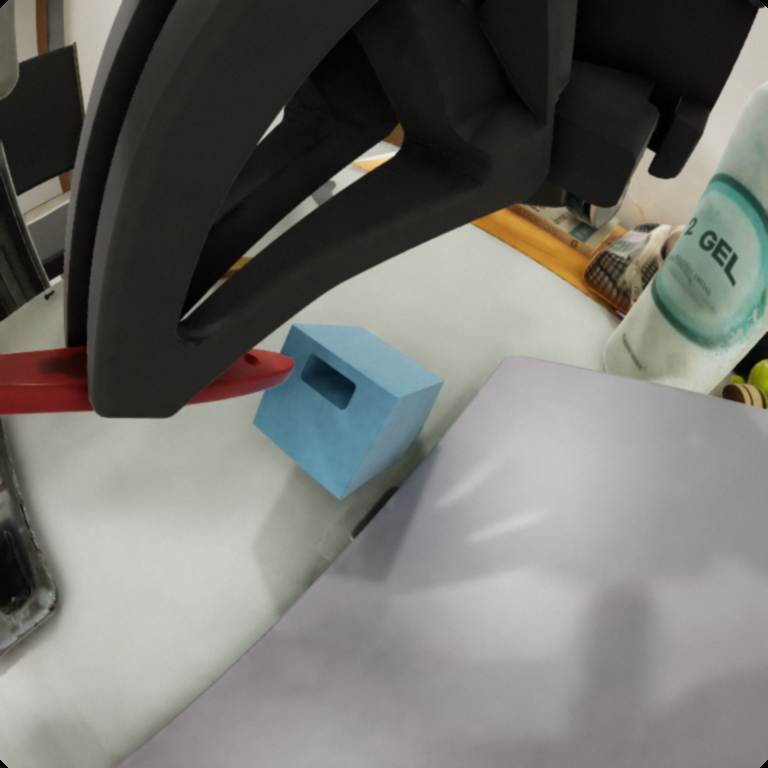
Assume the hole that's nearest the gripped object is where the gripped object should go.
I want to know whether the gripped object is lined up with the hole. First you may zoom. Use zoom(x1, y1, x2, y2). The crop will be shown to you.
zoom(200, 250, 370, 420)
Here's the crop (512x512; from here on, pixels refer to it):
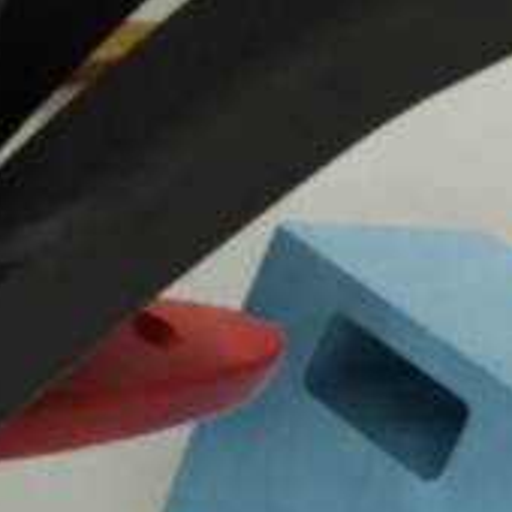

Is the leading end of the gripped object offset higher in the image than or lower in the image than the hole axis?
higher

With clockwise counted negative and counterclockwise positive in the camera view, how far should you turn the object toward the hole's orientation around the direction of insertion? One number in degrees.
+7.2°

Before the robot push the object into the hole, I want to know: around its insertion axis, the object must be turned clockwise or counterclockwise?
Counterclockwise

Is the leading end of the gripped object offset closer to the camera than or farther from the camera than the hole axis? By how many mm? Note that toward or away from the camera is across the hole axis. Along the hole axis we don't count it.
farther, 6 mm
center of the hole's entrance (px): [382, 396]
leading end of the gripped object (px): [269, 353]
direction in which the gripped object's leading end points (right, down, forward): [0.41, -0.06, 0.91]
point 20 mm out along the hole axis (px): [216, 428]
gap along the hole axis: 6 mm
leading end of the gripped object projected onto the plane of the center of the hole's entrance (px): [312, 348]
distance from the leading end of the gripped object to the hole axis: 8 mm
